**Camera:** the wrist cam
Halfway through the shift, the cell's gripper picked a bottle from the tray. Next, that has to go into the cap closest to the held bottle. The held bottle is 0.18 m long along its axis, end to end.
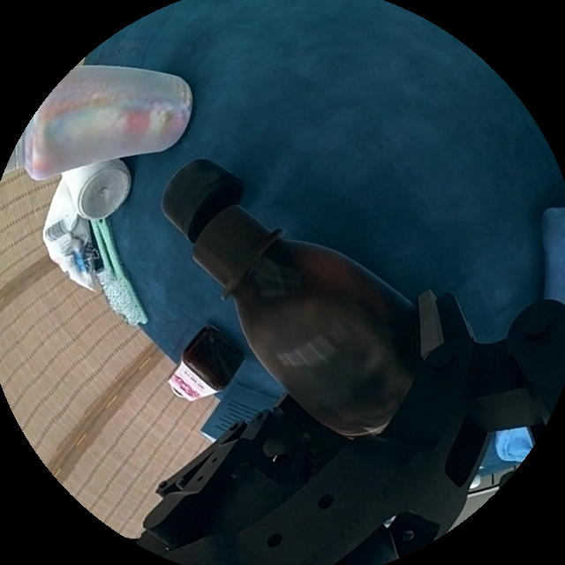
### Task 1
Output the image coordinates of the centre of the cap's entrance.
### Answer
(218, 212)
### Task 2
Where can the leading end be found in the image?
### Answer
(217, 233)
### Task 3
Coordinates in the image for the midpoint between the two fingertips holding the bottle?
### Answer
(373, 351)
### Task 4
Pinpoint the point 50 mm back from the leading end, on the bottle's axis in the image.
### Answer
(322, 324)
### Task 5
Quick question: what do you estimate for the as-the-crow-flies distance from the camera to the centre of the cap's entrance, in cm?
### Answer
8.3 cm
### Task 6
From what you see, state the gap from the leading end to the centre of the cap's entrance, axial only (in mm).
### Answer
7 mm
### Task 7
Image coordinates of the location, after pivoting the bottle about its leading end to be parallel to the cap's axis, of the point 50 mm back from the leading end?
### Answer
(325, 322)
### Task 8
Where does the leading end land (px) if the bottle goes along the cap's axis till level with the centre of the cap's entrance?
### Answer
(203, 221)
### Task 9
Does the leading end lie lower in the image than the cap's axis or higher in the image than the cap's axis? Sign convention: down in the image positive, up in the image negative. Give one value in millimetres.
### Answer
6
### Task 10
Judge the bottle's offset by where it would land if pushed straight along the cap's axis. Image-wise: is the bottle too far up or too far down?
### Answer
Too far down
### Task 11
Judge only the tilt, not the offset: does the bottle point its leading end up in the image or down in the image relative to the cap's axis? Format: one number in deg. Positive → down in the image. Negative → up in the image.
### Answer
-1
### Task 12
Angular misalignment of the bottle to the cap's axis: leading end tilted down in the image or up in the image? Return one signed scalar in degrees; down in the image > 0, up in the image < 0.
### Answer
-1
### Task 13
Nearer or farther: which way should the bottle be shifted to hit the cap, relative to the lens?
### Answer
Farther
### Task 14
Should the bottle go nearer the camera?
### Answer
No
